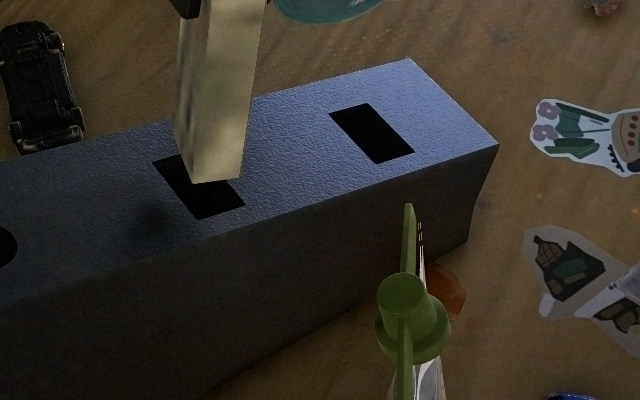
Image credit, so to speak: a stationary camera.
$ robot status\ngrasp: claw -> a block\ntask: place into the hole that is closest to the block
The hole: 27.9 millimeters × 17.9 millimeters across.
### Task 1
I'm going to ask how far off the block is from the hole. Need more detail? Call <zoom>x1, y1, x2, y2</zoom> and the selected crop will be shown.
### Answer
<zoom>110, 0, 450, 340</zoom>
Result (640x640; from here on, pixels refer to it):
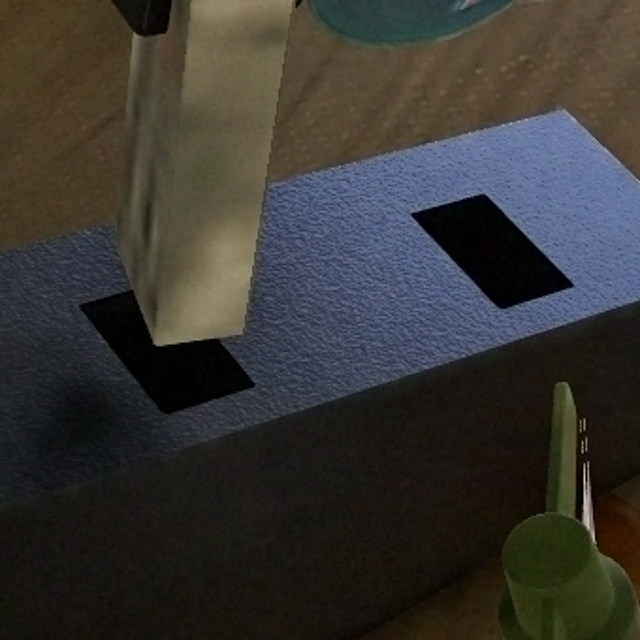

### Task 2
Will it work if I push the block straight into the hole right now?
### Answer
Not yet. Tilt the block's rear end 4.4° right and 2.7° away from the camera, pivoting on its leading end. Turn it 15.3° counterclockwise, as seen from its rear end. Then guide it straight in.

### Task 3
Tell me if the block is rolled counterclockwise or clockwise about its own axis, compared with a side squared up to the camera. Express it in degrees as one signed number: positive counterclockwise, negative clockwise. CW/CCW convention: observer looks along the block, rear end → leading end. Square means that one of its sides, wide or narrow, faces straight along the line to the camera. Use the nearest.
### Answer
20.1
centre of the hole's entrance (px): (166, 345)
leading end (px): (179, 288)
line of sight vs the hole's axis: 48.3°
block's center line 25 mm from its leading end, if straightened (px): (205, 165)
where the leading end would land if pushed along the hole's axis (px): (166, 345)
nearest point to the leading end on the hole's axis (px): (179, 287)
